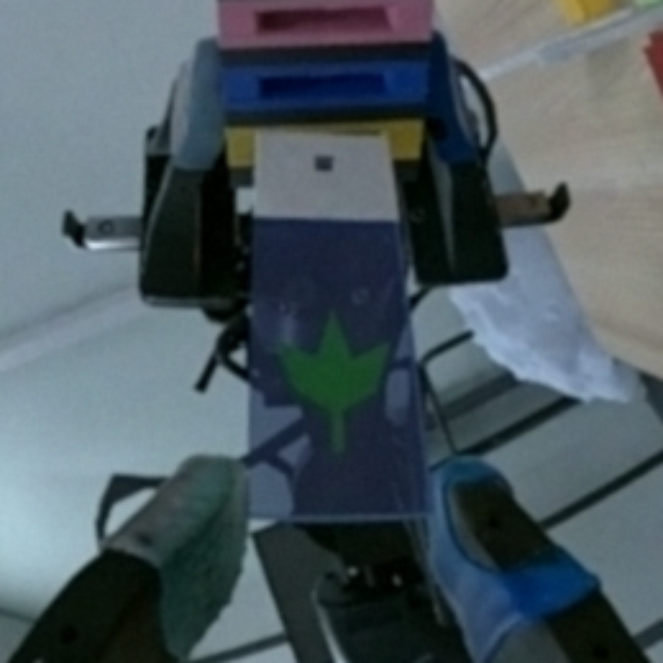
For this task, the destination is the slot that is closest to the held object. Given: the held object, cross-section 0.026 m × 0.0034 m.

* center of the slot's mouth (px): (326, 85)
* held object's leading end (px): (322, 139)
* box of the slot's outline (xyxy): [262, 73, 390, 97]
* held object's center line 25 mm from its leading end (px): (327, 237)
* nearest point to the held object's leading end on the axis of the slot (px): (331, 127)
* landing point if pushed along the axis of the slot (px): (317, 96)
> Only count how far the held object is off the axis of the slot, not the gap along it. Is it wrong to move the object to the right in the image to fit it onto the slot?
No
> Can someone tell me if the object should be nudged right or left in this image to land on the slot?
It should be nudged right.
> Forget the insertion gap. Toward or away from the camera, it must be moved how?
Toward the camera
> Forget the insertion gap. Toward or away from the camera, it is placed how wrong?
Too far away from the camera
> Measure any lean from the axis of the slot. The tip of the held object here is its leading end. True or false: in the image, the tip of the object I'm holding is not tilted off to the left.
True
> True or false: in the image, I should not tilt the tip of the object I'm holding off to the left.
False
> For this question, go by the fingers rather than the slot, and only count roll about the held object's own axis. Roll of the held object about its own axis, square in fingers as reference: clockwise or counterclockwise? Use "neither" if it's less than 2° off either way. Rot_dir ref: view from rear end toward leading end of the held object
clockwise
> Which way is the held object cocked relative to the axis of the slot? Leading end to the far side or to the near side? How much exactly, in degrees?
5° to the near side
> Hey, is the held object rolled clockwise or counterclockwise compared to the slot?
clockwise
